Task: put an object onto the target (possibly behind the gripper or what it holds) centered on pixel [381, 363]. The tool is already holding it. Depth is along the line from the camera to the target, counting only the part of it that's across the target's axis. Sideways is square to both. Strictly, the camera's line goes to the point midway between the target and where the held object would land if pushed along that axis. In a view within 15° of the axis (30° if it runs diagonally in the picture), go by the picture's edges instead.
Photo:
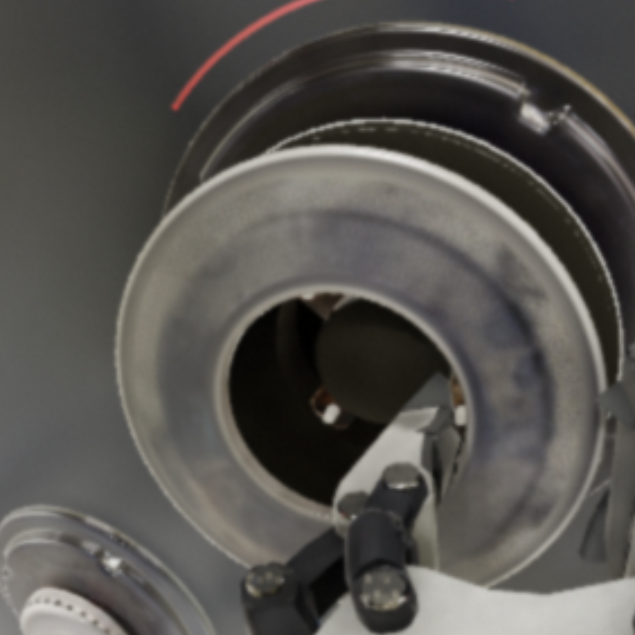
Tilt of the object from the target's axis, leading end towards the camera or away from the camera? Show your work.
If it were straight, the object would be seen about 34° from end-on
It's seen about 32° from end-on
Its rear end leans 34 - 32 = 2° towards the camera, so its leading end points away from the camera
Answer: Away
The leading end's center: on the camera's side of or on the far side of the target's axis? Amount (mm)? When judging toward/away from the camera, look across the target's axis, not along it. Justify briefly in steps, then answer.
Leading end at (343, 407), target at (381, 363)
Gap along the axis ≈ 20.5 mm
Pushed straight on, it lands at (363, 373)
Its miss has a component of 17.0 px away from the camera
Scale that way ≈ 3.01 px/mm
Offset = 17.0 / 3.01 = 5.6 mm
Answer: 5.6 mm to the far side
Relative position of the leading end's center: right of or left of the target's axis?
Left
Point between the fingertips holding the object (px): (532, 407)
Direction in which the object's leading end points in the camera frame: [0.16, -0.47, 0.87]
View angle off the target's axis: 30 degrees
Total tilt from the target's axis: 3 degrees
